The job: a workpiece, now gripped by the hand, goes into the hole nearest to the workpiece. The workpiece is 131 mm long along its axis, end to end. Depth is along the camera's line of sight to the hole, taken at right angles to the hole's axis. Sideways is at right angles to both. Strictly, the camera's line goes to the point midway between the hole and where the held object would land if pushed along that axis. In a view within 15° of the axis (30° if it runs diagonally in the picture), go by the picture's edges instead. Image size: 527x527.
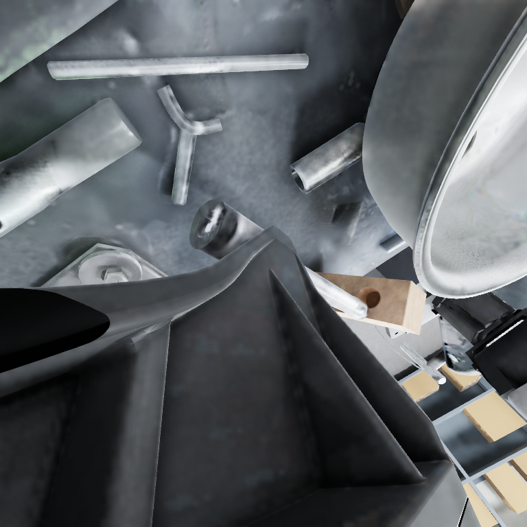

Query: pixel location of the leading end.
(358, 309)
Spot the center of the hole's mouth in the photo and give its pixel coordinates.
(368, 297)
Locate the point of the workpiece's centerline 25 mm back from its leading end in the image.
(343, 300)
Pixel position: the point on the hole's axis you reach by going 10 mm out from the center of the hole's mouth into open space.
(362, 293)
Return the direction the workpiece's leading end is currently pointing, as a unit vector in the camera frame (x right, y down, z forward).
[0.64, 0.34, 0.69]
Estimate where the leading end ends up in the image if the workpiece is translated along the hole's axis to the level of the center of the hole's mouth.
(360, 310)
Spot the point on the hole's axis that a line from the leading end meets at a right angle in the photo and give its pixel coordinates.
(366, 295)
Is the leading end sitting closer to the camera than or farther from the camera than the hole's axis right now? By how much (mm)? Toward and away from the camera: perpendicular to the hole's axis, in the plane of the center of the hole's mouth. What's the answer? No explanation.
0.5 mm farther
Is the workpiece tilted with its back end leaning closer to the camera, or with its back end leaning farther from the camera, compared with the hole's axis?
Closer
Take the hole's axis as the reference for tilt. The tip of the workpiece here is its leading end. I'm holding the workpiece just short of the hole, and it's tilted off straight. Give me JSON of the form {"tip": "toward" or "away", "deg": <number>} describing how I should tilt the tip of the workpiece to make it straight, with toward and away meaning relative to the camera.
{"tip": "toward", "deg": 5}
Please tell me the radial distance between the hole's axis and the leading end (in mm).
10.9
